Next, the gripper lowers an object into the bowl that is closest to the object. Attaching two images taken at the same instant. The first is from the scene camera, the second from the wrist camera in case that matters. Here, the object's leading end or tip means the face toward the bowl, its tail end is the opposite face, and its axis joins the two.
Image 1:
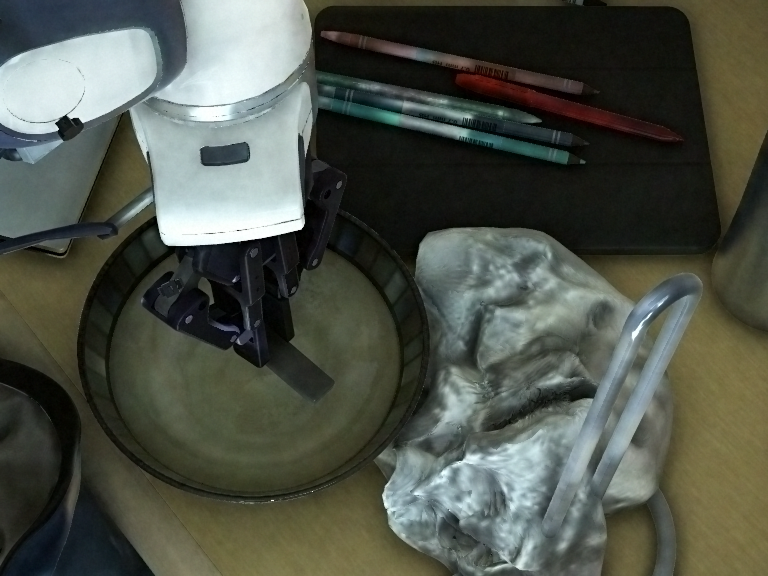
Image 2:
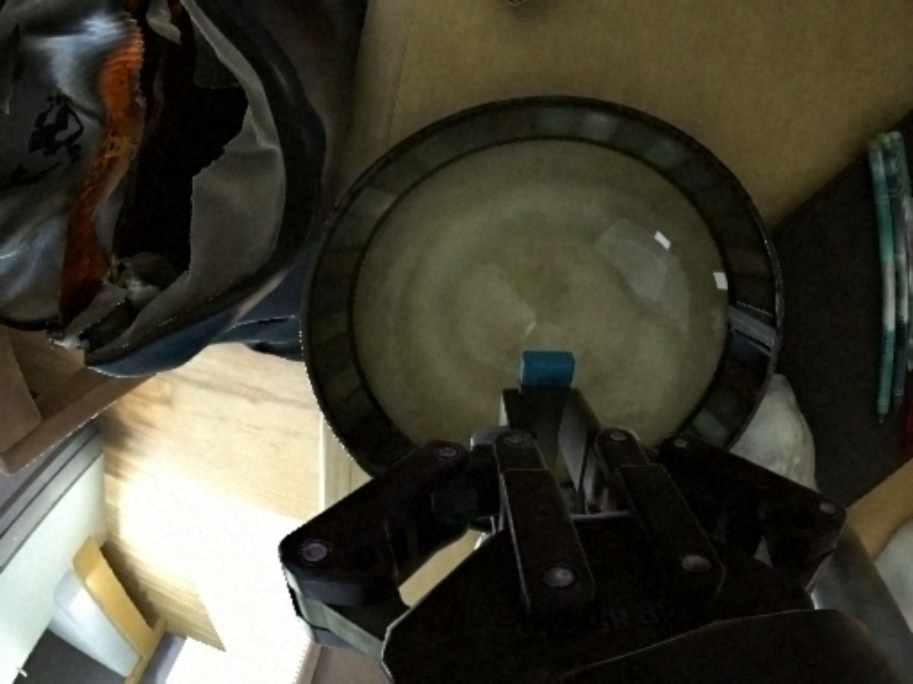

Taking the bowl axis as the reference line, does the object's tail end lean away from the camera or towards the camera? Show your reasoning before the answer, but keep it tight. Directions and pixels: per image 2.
If it were straight, the object would be seen about 38° from end-on
It's seen about 42° from end-on
Its tail end leans 42 - 38 = 4° away from the camera, so its leading end points towards the camera
Answer: Away
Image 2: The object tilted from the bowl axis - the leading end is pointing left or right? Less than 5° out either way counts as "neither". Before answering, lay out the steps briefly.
Leading end at (536, 427)
10 mm back along its center line: (539, 444)
If it were straight, that would be at (537, 443)
The difference has a component of 1.5 px right
At about 2.67 px/mm, that's 1.5 / 2.67 = 0.6 mm
Its tail end leans asin(0.6 / 10) = 3° that way, so its leading end points left
Answer: neither
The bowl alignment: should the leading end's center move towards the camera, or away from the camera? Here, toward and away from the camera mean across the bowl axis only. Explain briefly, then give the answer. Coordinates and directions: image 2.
Image 2: leading end at (536, 427), bowl at (550, 372)
Image 1: leading end at (276, 356), bowl at (254, 337)
Let g be the gap along the axis, d the offset away from image 2's camera, and s the offset to the right in image 2
s ≈ -7.5 mm
In image 2 it looks 20.6 mm out along the axis: 0.52 g + 0.85 d + 0.03 s = 20.6
In image 1 it looks -11.4 mm out along the axis: 0.46 g - 0.5 d + 0.73 s = -11.4
Solving: g = 8.3 mm, d = 19.4 mm
Answer: Towards
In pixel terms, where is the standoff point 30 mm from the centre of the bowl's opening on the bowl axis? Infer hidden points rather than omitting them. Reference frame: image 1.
(253, 312)
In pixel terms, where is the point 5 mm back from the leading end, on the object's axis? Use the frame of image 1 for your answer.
(277, 352)
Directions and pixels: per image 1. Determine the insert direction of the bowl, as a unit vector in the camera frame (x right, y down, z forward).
[-0.04, 0.49, 0.87]
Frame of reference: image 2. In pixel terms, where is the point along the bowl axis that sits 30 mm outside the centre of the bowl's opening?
(556, 419)
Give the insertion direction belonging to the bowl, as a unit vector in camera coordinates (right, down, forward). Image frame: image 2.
[0.10, -0.46, 0.88]
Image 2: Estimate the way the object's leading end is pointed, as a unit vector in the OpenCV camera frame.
[0.03, -0.52, 0.86]
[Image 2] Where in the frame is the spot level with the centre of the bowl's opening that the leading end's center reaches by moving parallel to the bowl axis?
(535, 414)
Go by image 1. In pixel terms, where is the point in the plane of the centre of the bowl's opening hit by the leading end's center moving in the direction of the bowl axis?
(276, 362)
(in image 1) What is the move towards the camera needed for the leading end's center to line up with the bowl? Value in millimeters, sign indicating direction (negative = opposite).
-17.0
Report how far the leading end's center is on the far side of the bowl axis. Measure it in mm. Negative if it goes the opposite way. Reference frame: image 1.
-17.0
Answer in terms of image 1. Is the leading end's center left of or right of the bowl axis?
Right
